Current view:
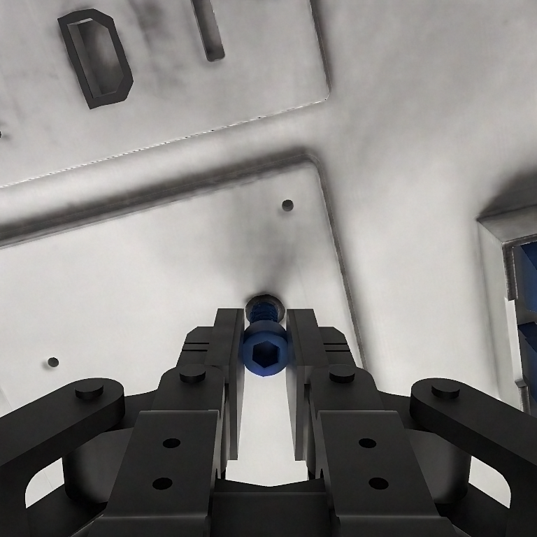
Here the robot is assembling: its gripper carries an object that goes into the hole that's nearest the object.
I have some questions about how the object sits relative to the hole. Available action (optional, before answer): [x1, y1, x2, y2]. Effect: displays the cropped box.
[200, 280, 310, 390]
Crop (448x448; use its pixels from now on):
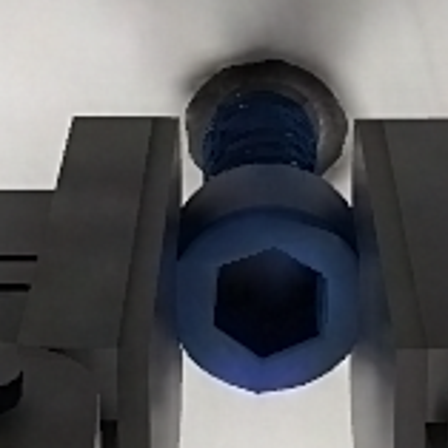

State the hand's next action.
Swing the object's rear end 5.6° further from the camera, pivoting on its leading end. Then guide it straight in.

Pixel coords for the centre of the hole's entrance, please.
(265, 130)

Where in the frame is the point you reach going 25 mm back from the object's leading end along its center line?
(267, 282)

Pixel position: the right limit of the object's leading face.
(316, 137)

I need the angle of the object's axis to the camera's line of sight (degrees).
21.2°

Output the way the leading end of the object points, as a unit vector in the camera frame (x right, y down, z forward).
[-0.03, -0.29, 0.96]

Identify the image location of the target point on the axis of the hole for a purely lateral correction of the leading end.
(265, 137)

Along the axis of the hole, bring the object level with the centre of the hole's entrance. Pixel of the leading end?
(259, 133)

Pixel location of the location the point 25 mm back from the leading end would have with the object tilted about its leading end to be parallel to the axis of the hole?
(266, 316)
